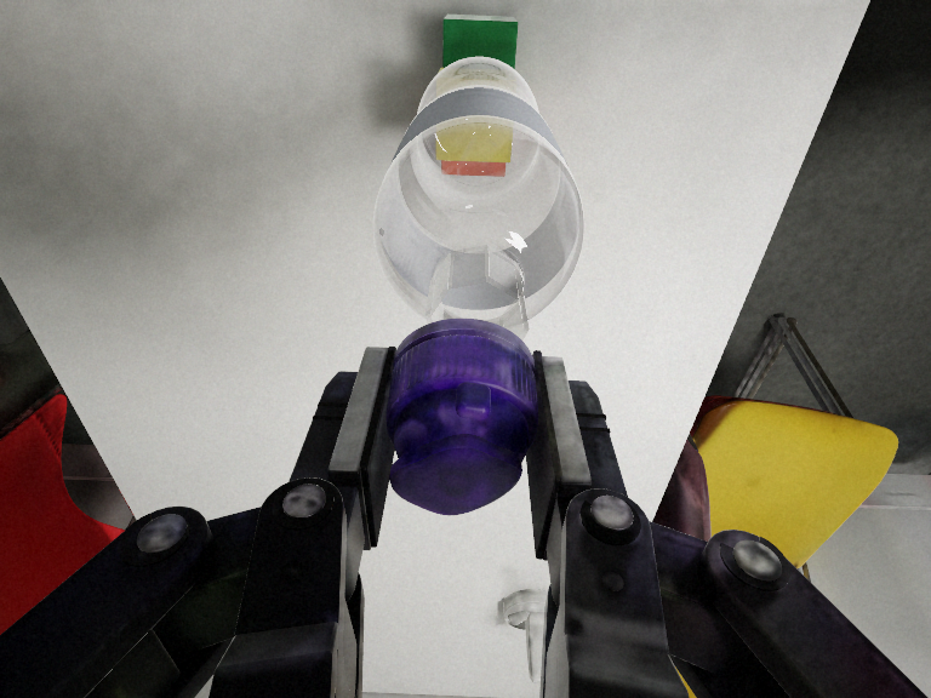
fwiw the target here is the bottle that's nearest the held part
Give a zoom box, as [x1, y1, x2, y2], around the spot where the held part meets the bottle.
[260, 260, 600, 600]
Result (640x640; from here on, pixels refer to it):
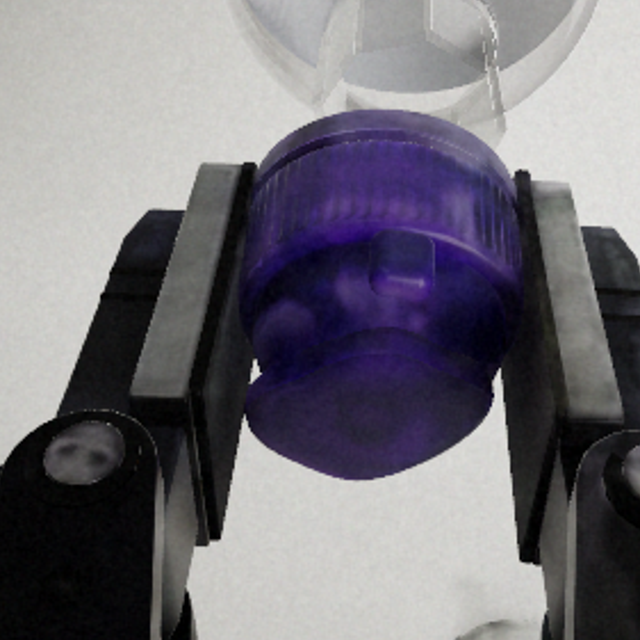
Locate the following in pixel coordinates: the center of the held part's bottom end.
(383, 210)
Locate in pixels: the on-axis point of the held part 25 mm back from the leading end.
(375, 392)
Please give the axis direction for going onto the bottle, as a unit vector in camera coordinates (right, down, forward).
[0.02, -0.59, 0.81]
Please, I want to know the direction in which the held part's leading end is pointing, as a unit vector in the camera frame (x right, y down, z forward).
[0.03, -0.70, 0.72]
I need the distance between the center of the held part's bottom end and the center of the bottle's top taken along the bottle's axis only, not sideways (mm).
19.5 mm
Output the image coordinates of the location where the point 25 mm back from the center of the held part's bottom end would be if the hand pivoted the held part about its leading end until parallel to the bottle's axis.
(377, 370)
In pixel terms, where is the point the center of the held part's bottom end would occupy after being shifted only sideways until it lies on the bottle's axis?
(410, 208)
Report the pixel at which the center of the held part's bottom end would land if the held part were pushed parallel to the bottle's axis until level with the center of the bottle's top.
(386, 120)
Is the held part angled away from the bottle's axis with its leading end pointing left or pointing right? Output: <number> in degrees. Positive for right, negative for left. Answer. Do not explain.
0
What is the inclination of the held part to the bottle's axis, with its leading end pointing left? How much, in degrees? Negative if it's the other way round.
0
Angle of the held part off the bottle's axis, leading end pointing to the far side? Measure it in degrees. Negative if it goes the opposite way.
-8
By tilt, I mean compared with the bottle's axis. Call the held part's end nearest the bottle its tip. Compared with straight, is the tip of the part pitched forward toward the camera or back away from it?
The tip is pitched forward toward the camera.
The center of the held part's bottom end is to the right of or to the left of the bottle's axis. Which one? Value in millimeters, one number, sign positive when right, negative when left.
-3.1
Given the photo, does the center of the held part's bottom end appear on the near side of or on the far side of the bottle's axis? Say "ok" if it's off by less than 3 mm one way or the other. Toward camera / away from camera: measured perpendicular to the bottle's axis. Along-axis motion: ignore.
ok
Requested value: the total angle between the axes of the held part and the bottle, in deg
8°
